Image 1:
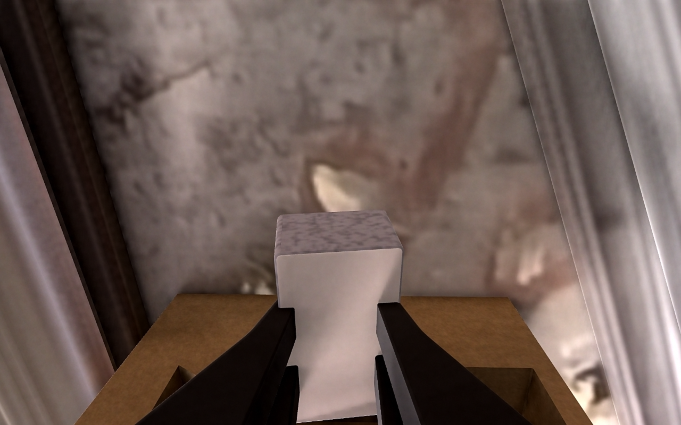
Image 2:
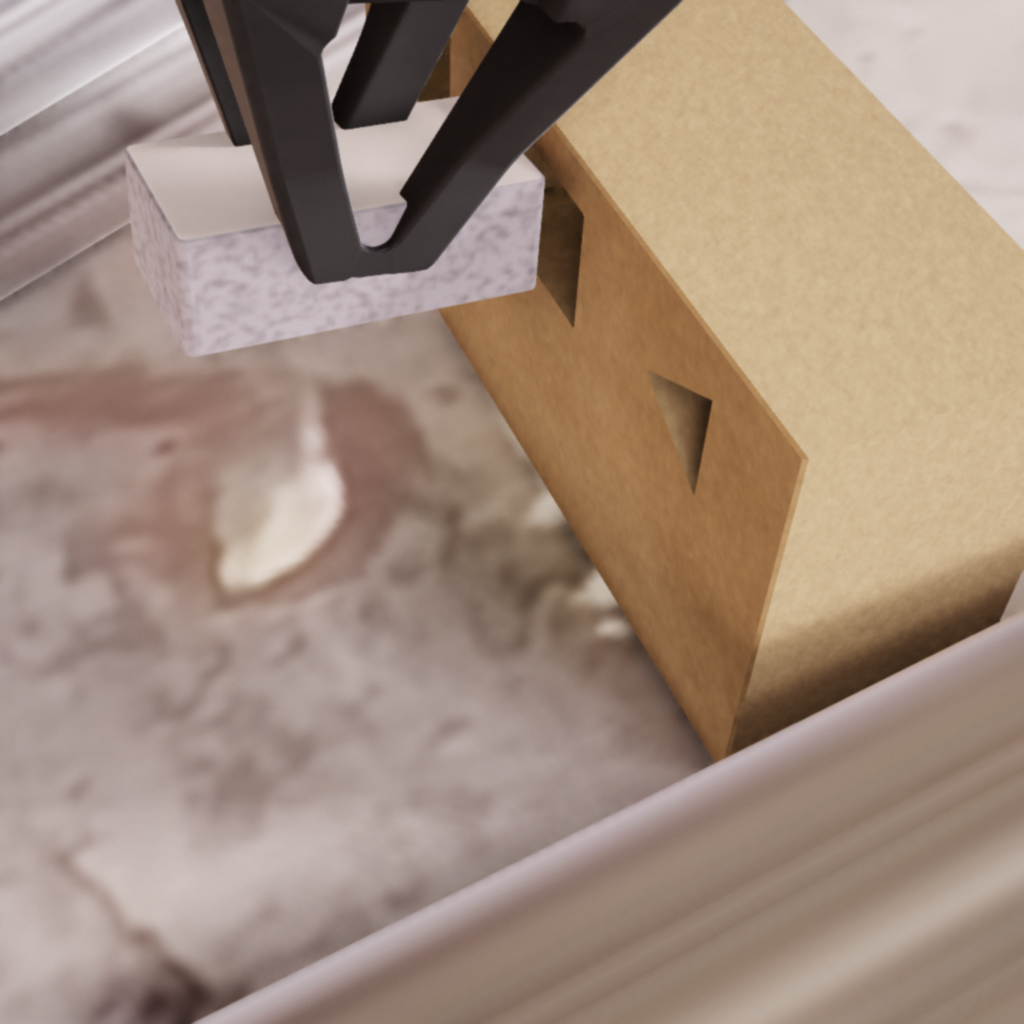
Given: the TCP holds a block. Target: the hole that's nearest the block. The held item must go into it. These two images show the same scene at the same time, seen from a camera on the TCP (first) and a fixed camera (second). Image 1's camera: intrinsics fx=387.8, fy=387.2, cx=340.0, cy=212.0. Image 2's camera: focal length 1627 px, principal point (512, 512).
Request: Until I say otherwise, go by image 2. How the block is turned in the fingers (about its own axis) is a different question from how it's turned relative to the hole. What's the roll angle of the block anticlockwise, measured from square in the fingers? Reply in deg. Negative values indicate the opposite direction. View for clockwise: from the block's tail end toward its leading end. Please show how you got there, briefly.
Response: Across its leading end, its midline runs from (499, 243) to (507, 134)
Square in the fingers, that would run from (496, 239) to (510, 138)
So it's rolled about 6° anticlockwise
Answer: 6

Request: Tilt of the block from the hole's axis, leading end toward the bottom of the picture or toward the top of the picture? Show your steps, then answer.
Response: Leading end at (503, 190)
50 mm back along its center line: (204, 242)
If it were straight, that would be at (207, 269)
The difference has a component of 26.4 px toward the top of the picture
At about 6.68 px/mm, that's 26.4 / 6.68 = 4.0 mm
Its tail end leans asin(4.0 / 50) = 5° that way, so its leading end points toward the bottom of the picture
Answer: down

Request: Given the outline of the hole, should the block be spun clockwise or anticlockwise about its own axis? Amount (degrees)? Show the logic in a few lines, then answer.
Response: Across its leading end, its midline runs from (499, 243) to (507, 134)
Matched to the hole, that would run from (496, 238) to (511, 139)
So it's rolled about 8° anticlockwise
Answer: clockwise, 8 degrees

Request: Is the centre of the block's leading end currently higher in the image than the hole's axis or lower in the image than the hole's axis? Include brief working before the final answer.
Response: Leading end at (503, 190), hole at (533, 209)
Gap along the axis ≈ 5.5 mm
Pushed straight in, it lands at (533, 182)
Its miss has a component of 26.4 px toward the top of the picture
Scale that way ≈ 6.16 px/mm
Offset = 26.4 / 6.16 = 4.3 mm
Answer: higher

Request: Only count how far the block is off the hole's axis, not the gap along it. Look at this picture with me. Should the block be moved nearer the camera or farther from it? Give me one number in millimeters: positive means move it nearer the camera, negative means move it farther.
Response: -3.2 mm

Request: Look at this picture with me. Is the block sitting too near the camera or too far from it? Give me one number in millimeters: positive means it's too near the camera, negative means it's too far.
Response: +3.2 mm

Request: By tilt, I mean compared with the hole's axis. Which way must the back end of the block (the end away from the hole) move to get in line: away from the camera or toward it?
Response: Away from the camera

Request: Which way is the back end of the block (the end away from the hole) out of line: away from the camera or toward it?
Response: Toward it
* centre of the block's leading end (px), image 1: (337, 390)
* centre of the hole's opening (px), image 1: (337, 390)
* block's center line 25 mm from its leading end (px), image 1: (337, 329)
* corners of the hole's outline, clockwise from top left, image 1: (291, 363), (385, 365), (391, 422), (279, 420)
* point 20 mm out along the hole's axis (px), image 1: (336, 341)
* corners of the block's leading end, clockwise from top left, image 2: (469, 93), (548, 179), (538, 290), (463, 200)
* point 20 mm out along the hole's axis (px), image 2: (422, 239)
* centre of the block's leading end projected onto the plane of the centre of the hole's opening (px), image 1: (337, 403)

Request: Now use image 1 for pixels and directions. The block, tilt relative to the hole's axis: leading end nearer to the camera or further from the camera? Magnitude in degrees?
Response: further, 6 degrees

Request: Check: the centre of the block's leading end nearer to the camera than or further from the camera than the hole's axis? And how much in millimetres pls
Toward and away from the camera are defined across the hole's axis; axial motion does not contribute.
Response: nearer, 5.4 mm

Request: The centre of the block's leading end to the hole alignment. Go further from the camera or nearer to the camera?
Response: further
